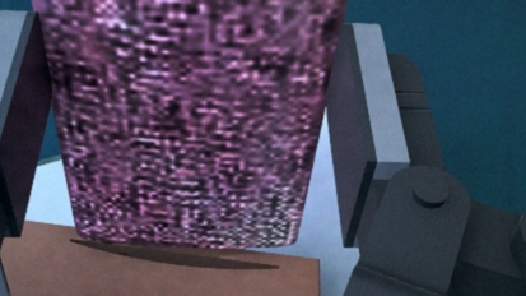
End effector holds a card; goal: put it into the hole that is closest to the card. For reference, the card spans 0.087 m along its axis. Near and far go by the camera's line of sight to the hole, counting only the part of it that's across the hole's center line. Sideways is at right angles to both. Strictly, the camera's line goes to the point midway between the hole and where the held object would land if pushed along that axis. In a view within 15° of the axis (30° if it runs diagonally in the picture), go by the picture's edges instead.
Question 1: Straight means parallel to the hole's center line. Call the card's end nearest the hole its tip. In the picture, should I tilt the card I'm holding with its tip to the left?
Yes

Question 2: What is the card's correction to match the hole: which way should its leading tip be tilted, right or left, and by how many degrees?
Left, 14.9 degrees

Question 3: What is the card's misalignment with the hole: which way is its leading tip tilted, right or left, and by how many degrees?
Right, 14.9 degrees

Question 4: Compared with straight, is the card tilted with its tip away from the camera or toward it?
It's tilted with its tip toward the camera.

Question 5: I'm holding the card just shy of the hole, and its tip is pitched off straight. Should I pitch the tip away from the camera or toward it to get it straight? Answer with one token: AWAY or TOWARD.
AWAY

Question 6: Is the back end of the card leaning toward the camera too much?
No
